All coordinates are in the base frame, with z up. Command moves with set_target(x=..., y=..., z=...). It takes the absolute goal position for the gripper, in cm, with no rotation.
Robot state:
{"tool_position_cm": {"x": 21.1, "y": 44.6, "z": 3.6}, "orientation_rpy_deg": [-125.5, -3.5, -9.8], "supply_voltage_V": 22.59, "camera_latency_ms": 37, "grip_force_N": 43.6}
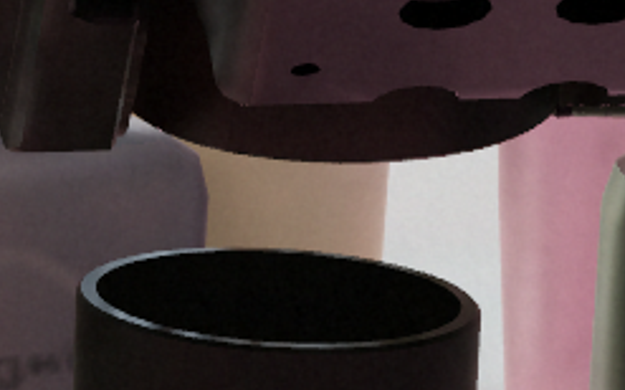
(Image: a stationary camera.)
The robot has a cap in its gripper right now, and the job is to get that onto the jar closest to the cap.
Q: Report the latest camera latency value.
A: 37 ms
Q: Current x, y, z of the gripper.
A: {"x": 21.1, "y": 44.6, "z": 3.6}
